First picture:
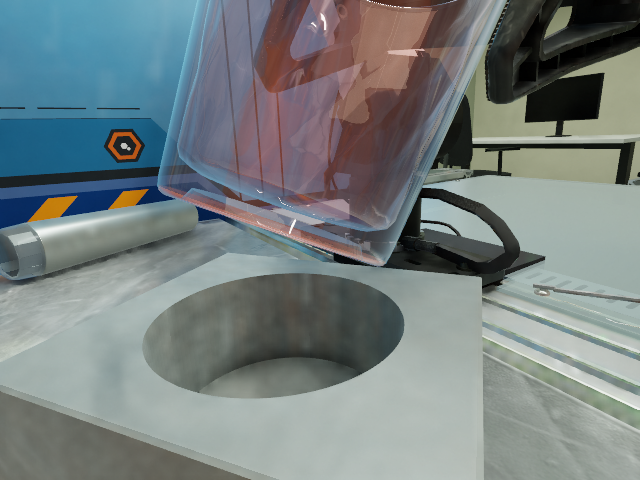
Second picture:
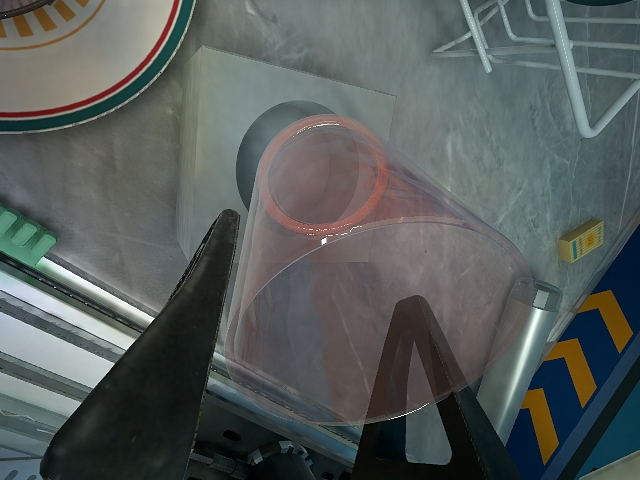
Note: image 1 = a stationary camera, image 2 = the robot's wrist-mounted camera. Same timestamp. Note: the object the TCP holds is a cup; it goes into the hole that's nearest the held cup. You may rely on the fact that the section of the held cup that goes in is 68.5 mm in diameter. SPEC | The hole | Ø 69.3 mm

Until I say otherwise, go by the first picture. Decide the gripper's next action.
Tilt the cup's tail end 23 deg left and 14 deg toward the camera, pivoting on its leading end. Move the cup 0.6 mm left and 0.9 mm toward the camera. Then push it straight in.
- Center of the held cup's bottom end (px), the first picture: (274, 231)
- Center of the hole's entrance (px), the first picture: (277, 316)
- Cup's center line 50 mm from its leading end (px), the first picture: (333, 55)
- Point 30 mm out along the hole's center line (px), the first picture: (270, 210)
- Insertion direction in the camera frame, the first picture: [0.03, 0.96, 0.26]
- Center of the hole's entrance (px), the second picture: (302, 171)
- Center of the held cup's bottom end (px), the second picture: (323, 179)
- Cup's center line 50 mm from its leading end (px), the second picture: (347, 244)
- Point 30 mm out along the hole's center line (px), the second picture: (330, 178)
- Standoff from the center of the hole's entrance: 24.1 mm
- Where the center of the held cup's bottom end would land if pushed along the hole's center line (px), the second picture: (302, 173)
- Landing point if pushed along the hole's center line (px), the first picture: (279, 314)
